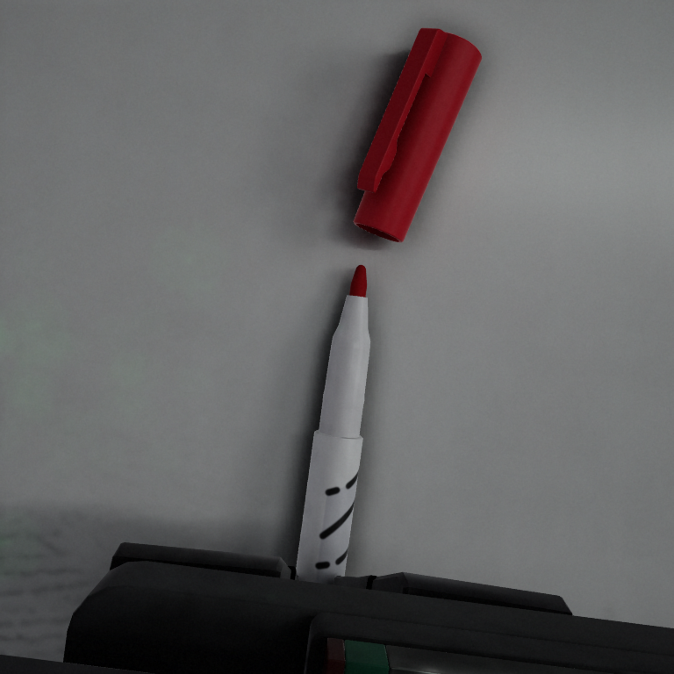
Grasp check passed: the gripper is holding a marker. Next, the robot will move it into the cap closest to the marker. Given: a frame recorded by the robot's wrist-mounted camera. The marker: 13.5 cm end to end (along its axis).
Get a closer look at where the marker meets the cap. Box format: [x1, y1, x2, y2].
[250, 200, 470, 420]
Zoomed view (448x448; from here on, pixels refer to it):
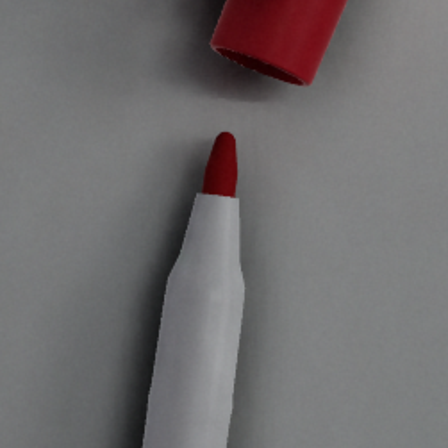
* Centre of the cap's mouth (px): [259, 66]
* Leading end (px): [226, 131]
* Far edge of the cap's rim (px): [257, 71]
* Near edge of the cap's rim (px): [261, 61]
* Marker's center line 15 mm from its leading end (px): [207, 278]
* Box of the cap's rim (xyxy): [215, 47, 303, 84]
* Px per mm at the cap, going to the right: 10.1
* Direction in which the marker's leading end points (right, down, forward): [0.13, -0.99, 0.00]
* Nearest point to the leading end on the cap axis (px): [233, 131]
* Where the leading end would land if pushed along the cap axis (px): [252, 67]
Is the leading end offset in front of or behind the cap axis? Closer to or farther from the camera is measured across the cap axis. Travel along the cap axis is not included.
Behind
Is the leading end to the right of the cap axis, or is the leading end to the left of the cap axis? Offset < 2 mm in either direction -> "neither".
neither
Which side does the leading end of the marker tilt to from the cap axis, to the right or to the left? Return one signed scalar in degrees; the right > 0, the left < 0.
-14
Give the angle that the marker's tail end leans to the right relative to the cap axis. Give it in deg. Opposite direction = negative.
14
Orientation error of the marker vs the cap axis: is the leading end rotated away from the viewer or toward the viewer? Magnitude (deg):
2° away
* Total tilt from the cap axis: 15°
